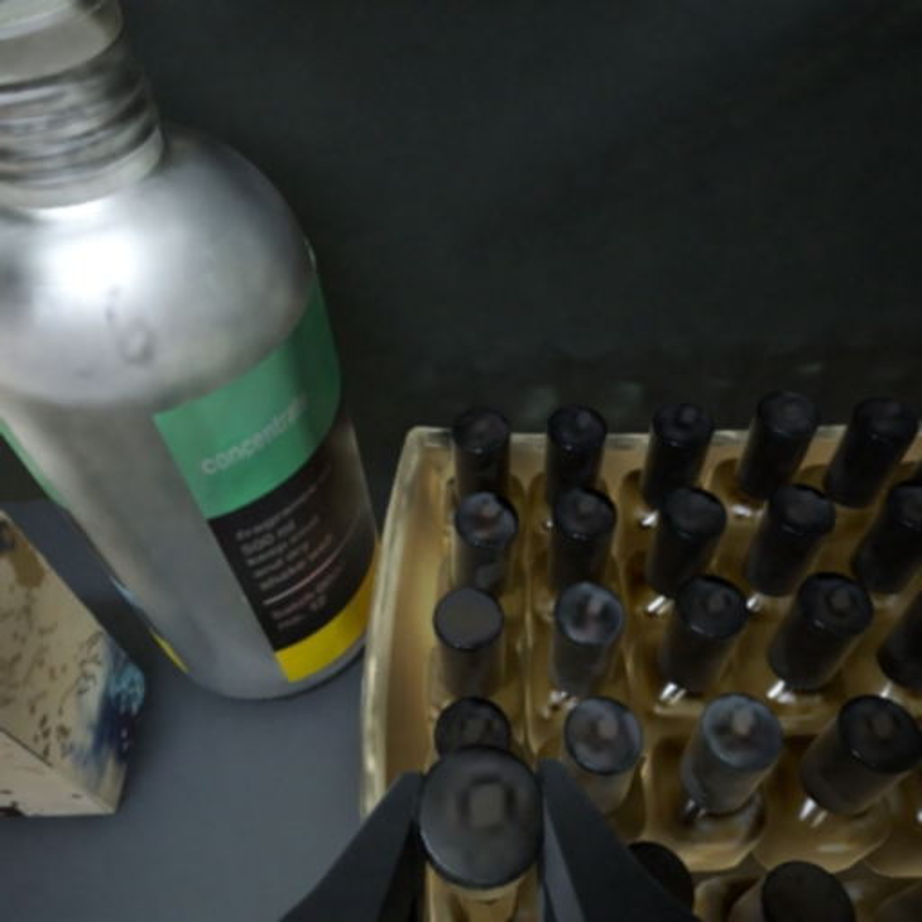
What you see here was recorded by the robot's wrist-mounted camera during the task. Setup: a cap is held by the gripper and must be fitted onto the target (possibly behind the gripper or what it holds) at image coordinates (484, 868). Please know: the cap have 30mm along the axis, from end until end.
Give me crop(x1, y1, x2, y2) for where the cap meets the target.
crop(380, 652, 650, 922)
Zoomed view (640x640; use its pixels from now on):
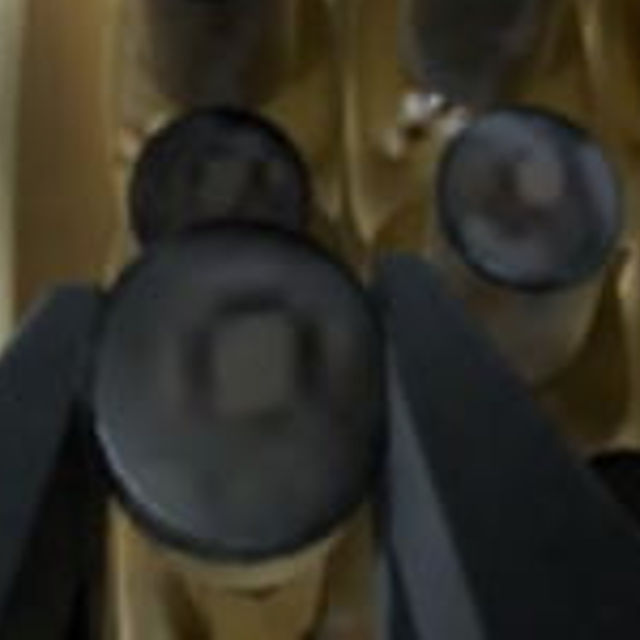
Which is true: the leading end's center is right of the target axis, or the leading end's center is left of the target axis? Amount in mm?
0 mm
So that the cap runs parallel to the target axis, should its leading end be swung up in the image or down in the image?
Down
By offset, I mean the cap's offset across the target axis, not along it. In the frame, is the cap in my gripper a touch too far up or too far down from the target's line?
down
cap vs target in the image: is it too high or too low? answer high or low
low
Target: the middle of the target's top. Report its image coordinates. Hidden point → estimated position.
(248, 513)
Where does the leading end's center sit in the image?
(241, 444)
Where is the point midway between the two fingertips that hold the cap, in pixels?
(235, 359)
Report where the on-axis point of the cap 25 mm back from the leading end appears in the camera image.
(238, 392)
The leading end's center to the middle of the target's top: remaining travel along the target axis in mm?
Can't tell exactly when looking along the axis: roughly 24 to 41 mm. A look from the side would settle it.
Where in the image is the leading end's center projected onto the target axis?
(235, 385)
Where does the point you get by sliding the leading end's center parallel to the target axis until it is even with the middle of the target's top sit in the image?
(253, 563)
